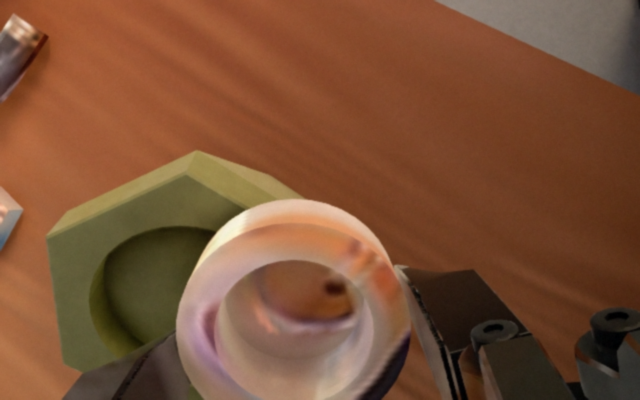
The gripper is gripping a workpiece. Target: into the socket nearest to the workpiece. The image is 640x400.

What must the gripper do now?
Swing the workpiece's back end 10 degrees farther from the camera, pivoting on its leading end. Move the workpiece 25.5 mm left and 14.2 mm farther from the camera. Then slide it straight in.
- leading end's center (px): (295, 297)
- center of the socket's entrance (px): (188, 312)
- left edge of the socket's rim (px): (88, 297)
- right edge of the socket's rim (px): (284, 326)
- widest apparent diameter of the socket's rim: 198 px
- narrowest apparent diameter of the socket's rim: 159 px
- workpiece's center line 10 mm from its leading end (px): (294, 316)
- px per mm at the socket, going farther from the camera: 3.1
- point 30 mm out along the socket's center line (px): (162, 397)
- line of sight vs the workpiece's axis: 25 degrees
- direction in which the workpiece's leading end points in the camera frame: [-0.04, -0.25, 0.97]
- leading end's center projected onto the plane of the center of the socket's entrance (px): (295, 282)
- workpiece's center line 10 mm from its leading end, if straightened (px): (294, 323)
